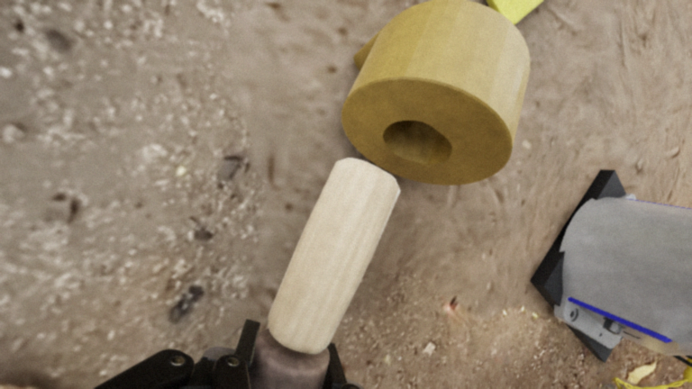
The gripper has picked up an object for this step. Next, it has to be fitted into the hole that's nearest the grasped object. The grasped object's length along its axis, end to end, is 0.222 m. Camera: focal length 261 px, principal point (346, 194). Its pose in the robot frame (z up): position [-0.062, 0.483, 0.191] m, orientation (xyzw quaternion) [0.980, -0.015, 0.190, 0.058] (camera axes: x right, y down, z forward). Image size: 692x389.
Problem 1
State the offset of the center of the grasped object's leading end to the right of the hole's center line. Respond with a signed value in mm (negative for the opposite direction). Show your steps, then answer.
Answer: Leading end at (368, 168), hole at (416, 144)
Gap along the axis ≈ 28.4 mm
Pushed straight in, it lands at (386, 126)
Its miss has a component of 34.1 px left
Scale that way ≈ 1.76 px/mm
Offset = 34.1 / 1.76 = 19.4 mm
=> -19.4
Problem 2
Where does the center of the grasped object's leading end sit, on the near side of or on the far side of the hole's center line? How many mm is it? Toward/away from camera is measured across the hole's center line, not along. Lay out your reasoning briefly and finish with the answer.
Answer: Leading end at (368, 168), hole at (416, 144)
Gap along the axis ≈ 28.4 mm
Pushed straight in, it lands at (386, 126)
Its miss has a component of 7.4 px to the near side
Scale that way ≈ 1.02 px/mm
Offset = 7.4 / 1.02 = 7.3 mm
=> Near side, 7.3 mm
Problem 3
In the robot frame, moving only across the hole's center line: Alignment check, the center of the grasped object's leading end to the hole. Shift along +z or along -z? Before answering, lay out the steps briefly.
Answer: Move right ≈ 19.4 mm, along [0.80, -0.35, 0.49]
Move to the far side ≈ 7.2 mm, along [0.32, -0.44, -0.84]
z: 19.4 × 0.49 + 7.2 × -0.84 = 3.5 mm
=> +z
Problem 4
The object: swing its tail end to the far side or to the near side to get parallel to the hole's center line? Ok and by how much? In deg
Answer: Near side, 14 deg
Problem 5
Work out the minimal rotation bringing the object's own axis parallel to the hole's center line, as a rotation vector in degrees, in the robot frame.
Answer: [-11, 5, -7]
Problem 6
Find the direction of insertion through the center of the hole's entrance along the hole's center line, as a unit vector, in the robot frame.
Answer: [0.51, 0.83, -0.24]
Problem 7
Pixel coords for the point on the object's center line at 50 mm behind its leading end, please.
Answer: (333, 257)
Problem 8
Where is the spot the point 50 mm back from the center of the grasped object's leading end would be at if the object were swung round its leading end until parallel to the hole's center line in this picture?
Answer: (331, 257)
